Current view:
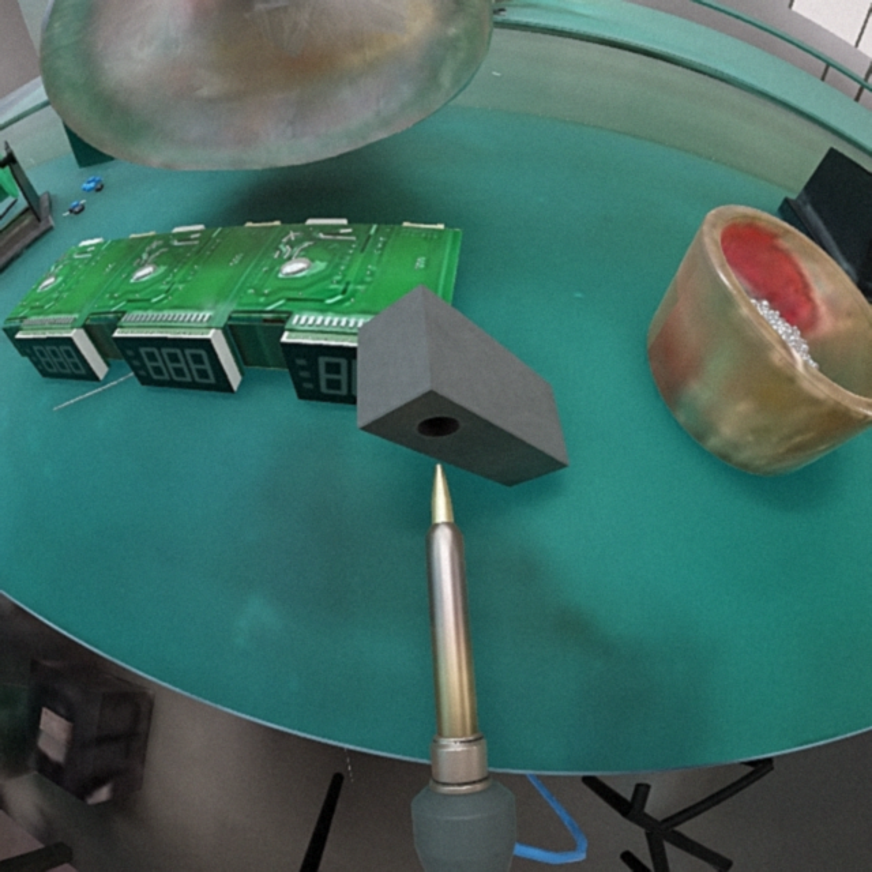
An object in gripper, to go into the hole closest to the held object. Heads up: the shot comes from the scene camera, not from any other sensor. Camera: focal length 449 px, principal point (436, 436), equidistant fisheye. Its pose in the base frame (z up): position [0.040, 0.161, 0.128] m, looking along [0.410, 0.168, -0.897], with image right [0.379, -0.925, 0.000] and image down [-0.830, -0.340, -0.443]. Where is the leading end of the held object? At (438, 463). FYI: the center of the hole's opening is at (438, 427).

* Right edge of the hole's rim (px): (460, 425)
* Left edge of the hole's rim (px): (416, 429)
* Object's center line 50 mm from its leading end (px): (455, 704)
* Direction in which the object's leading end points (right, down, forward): [-0.06, -0.89, 0.45]
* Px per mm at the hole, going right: 4.7
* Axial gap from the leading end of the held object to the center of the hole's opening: 6.2 mm
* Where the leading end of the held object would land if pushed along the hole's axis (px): (436, 437)
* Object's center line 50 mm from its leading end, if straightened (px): (461, 703)

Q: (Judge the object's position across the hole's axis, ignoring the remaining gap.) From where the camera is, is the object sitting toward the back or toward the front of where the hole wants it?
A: back

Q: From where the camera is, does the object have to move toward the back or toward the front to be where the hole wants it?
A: front

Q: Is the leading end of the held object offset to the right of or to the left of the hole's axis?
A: Left

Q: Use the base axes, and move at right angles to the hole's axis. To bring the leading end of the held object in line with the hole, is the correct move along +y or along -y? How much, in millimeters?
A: -y, 0.4 mm

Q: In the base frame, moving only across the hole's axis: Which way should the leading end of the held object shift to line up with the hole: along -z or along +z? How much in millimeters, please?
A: +z, 4.9 mm

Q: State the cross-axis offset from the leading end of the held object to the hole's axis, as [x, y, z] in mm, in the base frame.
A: [0.2, -0.4, 4.9]

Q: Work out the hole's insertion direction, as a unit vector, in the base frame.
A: [0.89, 0.46, 0.00]

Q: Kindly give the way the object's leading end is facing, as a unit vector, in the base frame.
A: [0.90, 0.44, -0.01]
